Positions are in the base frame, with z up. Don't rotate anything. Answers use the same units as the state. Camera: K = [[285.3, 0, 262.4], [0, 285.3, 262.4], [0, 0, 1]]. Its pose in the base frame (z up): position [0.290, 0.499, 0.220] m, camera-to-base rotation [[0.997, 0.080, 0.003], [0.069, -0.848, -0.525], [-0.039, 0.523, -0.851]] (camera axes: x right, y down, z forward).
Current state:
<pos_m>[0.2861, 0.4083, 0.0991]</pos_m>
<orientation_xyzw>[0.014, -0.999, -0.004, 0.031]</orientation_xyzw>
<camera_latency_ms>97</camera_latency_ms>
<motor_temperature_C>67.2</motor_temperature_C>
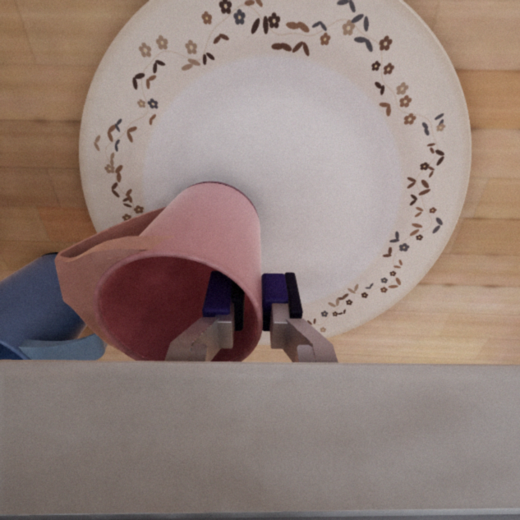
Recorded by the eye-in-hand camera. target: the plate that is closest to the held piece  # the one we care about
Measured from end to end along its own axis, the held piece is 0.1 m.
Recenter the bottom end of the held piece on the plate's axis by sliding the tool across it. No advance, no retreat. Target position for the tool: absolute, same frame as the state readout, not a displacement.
[0.3259, 0.4173, 0.0991]
